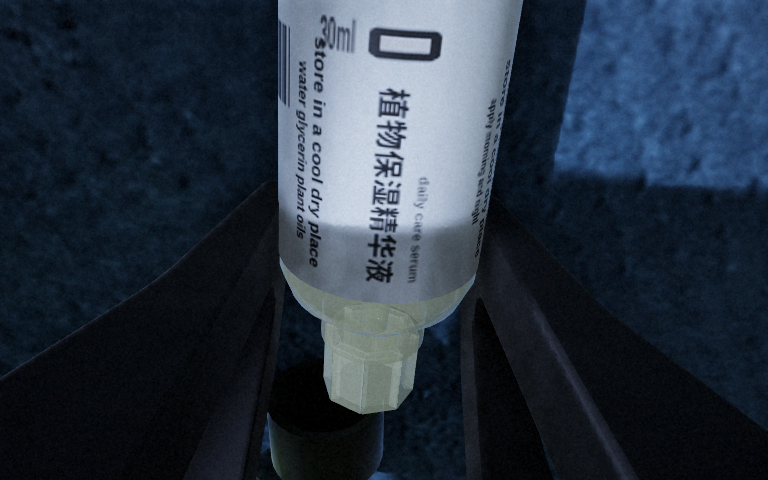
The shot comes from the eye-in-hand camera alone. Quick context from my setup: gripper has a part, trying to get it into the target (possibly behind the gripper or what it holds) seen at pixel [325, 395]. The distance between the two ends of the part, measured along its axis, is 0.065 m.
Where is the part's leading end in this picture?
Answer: [367, 382]
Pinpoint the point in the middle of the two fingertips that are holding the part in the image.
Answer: [378, 222]
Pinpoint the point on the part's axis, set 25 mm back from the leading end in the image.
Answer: [379, 242]
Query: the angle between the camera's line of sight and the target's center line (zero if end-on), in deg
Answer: 48 deg
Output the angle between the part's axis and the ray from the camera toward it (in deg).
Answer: 49 deg
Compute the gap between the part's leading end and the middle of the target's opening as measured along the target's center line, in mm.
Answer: 1.5 mm
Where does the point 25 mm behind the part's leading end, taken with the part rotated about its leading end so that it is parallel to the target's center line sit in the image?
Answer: [367, 242]
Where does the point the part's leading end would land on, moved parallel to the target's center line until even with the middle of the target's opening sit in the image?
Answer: [367, 389]
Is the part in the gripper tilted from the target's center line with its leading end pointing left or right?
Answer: Left
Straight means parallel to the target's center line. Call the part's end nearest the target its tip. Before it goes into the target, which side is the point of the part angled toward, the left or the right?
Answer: It's angled toward the left.
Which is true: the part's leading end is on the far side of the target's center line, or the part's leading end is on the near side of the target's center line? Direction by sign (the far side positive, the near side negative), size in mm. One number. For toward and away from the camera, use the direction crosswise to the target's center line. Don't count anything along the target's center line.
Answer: 0.9
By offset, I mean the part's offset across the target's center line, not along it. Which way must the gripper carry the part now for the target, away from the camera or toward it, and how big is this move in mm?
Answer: Toward the camera, 0.9 mm.
